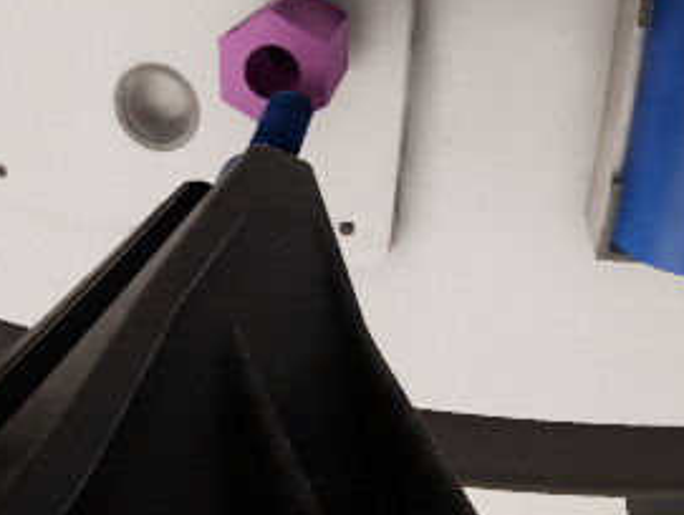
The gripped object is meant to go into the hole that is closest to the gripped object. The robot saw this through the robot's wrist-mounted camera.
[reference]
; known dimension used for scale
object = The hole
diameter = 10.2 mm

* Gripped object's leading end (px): (290, 107)
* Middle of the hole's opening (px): (271, 72)
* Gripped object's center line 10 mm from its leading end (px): (276, 142)
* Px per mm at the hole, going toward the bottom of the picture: 5.4
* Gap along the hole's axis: 2.7 mm
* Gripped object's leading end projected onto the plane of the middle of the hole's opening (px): (294, 103)

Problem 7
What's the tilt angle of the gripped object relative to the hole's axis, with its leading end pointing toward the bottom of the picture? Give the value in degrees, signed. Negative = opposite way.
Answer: -16

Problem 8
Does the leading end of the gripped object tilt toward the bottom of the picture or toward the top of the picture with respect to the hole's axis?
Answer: Up

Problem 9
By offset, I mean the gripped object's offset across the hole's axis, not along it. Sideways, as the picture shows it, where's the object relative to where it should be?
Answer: Too far right

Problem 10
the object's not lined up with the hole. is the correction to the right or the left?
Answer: to the left

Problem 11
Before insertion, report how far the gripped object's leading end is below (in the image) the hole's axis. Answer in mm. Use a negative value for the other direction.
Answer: 5.2

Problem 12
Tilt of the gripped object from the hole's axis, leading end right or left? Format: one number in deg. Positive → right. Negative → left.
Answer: 0

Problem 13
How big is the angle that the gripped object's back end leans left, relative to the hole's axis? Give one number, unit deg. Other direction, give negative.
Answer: 0
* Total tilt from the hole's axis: 16°
